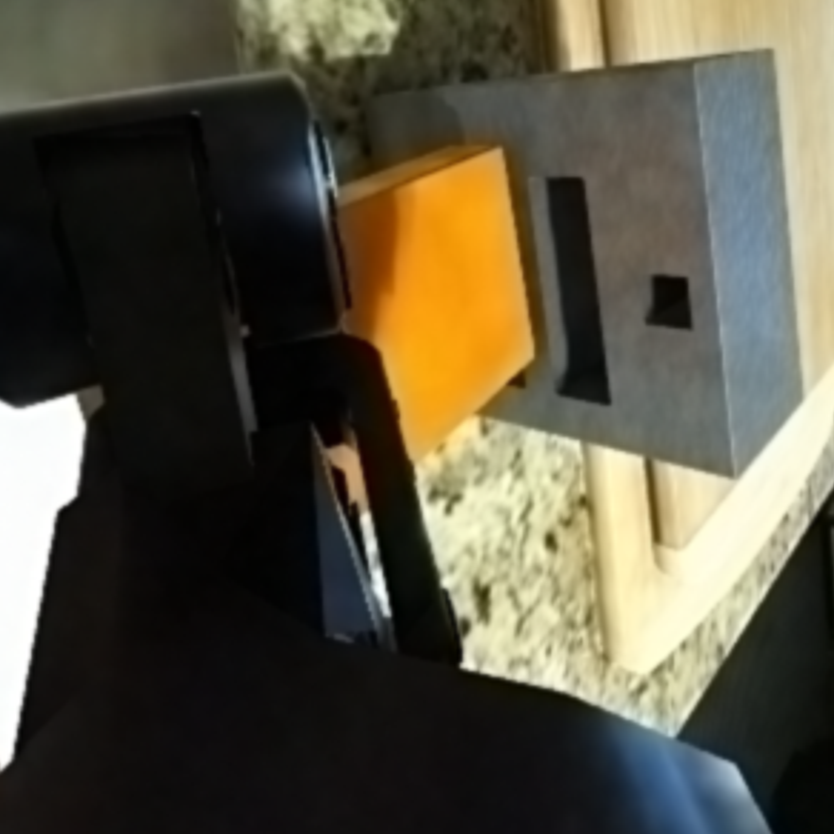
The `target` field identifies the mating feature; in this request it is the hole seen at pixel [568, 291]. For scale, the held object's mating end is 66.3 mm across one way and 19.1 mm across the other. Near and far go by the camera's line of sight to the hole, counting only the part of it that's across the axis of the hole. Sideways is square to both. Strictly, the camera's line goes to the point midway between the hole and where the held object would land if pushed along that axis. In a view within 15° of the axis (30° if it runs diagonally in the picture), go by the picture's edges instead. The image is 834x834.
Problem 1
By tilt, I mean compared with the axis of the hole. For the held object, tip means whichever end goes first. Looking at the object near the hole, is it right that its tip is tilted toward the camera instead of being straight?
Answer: No
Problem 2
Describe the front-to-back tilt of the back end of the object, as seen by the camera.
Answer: Leaning toward the camera
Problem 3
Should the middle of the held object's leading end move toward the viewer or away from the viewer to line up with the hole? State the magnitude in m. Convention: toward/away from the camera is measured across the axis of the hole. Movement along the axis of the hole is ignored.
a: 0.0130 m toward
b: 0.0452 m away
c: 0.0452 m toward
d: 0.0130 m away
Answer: a
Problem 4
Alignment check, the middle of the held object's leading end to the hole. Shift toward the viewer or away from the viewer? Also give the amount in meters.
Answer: 0.0130 m toward
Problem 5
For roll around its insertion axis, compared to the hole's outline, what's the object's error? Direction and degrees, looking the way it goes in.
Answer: Clockwise 2°
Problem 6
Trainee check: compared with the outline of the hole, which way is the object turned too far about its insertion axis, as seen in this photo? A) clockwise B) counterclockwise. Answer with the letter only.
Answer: A
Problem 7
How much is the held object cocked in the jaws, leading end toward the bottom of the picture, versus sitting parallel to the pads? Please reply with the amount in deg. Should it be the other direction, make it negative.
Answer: 0
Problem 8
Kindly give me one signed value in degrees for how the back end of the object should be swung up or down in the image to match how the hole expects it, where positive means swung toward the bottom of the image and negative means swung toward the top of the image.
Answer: -7°
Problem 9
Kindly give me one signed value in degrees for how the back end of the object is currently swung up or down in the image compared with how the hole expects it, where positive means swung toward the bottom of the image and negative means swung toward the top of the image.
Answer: +7°
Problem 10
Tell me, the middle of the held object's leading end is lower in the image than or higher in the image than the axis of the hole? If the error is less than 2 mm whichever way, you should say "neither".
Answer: higher
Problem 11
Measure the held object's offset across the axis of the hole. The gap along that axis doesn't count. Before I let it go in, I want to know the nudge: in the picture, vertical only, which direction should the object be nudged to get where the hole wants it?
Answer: Down
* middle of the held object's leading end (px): [493, 252]
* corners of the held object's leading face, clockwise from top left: [450, 146], [504, 144], [536, 356], [484, 349]
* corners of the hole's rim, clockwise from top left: [527, 177], [583, 177], [611, 406], [555, 394]
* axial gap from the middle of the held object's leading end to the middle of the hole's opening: 0.0085 m
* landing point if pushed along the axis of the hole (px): [511, 244]
